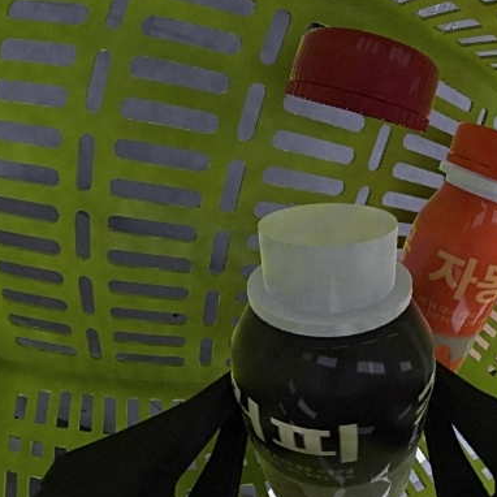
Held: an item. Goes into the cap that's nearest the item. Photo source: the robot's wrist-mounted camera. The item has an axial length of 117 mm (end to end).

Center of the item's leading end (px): (327, 220)
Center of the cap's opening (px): (355, 112)
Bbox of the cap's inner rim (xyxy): [291, 95, 419, 130]
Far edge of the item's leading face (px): (332, 203)
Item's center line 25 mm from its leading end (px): (330, 307)
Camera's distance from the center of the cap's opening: 8.8 cm
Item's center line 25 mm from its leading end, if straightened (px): (305, 302)
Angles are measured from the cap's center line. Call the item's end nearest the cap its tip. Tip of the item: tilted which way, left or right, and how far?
16° to the left
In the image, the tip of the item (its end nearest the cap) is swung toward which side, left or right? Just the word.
left
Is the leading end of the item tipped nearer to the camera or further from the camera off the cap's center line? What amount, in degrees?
1 degree further
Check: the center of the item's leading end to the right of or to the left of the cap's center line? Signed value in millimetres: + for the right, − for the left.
0.6
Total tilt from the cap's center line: 16 degrees
